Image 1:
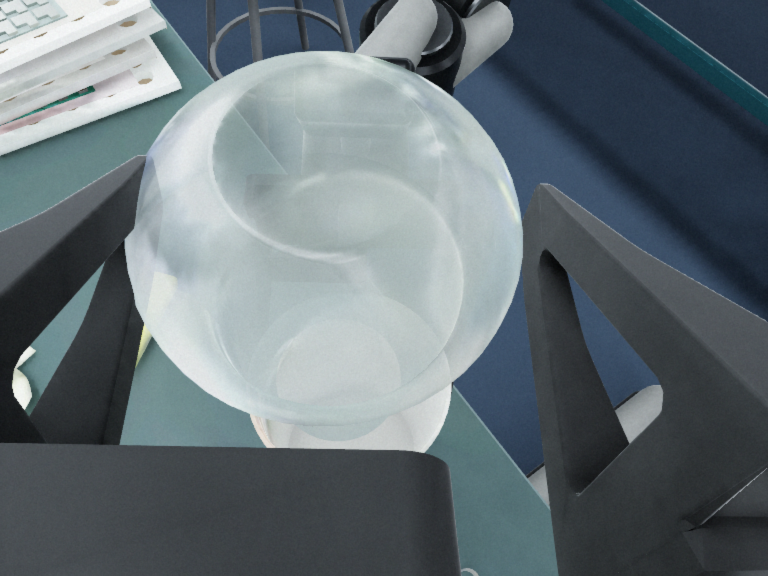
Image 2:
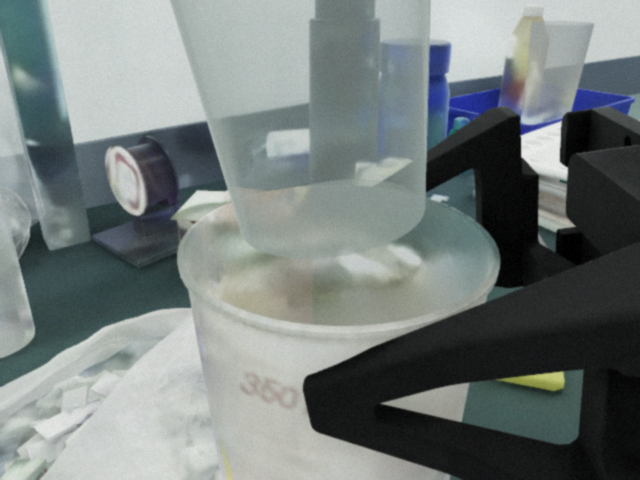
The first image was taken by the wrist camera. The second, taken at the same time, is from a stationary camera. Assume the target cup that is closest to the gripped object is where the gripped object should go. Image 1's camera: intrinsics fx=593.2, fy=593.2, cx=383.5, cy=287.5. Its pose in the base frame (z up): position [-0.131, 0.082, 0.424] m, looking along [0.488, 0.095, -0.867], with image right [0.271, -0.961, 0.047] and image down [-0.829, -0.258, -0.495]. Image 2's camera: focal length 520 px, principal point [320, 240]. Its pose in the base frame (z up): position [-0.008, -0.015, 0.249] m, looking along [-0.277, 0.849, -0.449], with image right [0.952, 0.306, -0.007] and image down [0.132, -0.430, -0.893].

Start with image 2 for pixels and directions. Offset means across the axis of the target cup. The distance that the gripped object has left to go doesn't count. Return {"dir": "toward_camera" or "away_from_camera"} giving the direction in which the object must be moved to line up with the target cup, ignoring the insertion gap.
{"dir": "toward_camera"}
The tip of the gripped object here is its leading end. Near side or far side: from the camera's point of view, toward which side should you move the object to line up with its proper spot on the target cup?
Near side
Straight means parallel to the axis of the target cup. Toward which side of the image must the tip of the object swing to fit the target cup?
Left
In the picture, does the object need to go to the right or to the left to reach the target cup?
It needs to go to the right.
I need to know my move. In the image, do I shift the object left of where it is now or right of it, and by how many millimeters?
Right of it, 1.8 mm
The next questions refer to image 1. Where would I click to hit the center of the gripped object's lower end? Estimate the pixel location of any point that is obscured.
[338, 377]
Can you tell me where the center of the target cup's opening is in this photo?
[349, 378]
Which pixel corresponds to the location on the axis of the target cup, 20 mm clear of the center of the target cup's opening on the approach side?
[349, 360]
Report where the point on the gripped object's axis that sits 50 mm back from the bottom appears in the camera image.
[336, 342]
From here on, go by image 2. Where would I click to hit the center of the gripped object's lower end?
[331, 213]
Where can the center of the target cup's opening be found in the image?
[337, 238]
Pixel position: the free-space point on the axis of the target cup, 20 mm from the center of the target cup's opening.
[338, 170]
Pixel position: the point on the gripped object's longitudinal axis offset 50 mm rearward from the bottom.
[305, 24]
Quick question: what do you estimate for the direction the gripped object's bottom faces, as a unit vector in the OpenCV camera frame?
[0.13, 0.88, 0.45]
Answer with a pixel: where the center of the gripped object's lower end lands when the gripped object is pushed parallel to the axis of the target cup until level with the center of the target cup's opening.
[331, 231]
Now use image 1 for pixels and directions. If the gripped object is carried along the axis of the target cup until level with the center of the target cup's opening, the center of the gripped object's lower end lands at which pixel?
[339, 382]
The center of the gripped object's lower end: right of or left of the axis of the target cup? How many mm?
Left, 4.4 mm
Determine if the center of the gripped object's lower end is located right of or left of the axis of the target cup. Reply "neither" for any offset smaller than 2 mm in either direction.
Left
